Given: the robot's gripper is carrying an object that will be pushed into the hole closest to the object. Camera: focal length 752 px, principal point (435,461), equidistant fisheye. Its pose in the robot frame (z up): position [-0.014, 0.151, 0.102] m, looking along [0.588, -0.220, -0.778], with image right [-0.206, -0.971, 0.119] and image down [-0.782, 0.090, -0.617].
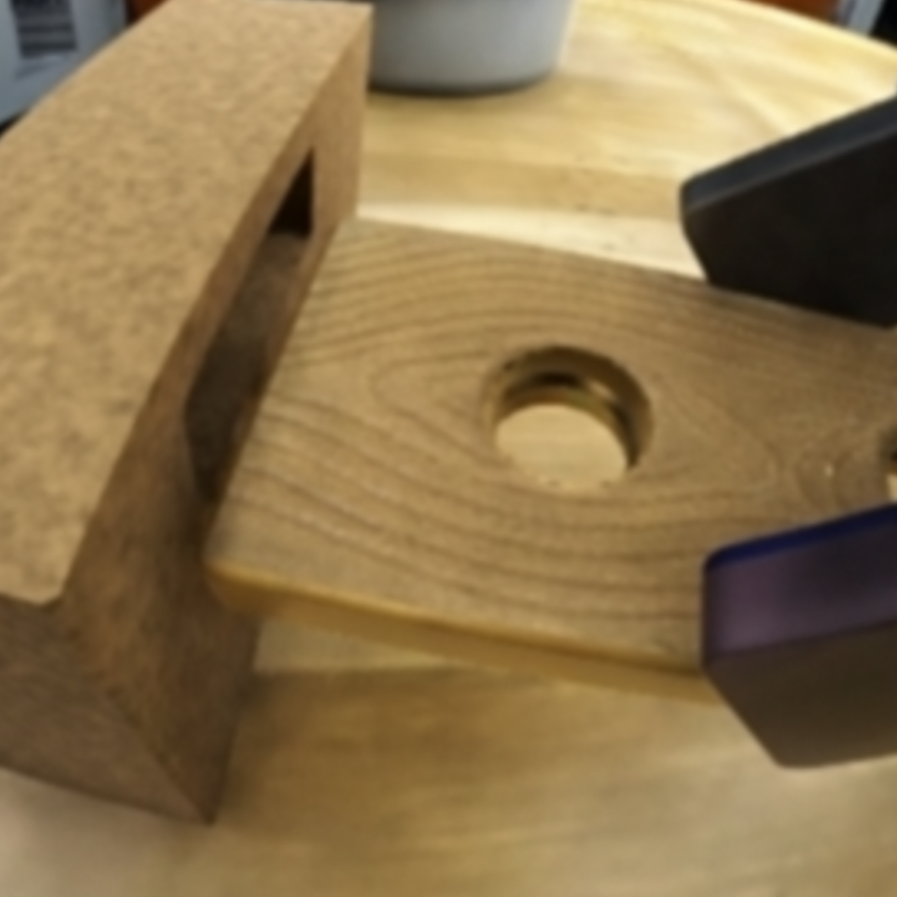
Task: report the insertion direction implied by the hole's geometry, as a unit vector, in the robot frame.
[0.32, 0.95, 0.00]
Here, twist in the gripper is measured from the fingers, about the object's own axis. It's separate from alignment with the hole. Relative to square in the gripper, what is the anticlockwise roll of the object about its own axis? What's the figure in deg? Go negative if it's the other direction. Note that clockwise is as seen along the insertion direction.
+9
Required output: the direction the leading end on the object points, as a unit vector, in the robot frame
[0.41, 0.91, -0.08]
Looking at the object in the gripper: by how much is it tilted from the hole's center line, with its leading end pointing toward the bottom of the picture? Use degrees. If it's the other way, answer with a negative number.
-1
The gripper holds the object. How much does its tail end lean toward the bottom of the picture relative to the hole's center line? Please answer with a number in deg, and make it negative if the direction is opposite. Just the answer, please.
+1
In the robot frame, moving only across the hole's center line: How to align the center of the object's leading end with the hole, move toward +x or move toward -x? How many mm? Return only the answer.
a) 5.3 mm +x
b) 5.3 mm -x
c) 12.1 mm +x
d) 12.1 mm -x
c
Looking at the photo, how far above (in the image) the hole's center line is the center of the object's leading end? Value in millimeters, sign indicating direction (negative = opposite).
-8.5
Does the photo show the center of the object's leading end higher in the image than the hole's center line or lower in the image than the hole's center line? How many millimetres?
8.5 mm lower
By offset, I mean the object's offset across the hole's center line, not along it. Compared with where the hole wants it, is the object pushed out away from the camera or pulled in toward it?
Pulled in
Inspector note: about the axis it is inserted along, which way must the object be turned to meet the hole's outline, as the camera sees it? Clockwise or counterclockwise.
clockwise
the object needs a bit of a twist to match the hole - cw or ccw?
cw
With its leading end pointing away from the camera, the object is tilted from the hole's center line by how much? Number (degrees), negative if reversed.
+7
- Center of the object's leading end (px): (276,388)
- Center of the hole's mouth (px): (262,298)
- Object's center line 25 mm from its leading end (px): (548,439)
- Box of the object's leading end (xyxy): [184, 210, 342, 606]
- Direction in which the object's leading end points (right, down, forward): [-0.98, -0.19, 0.10]
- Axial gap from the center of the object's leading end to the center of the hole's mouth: 5.0 mm
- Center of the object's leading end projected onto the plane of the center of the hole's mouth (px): (225,380)
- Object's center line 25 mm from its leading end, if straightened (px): (546,433)
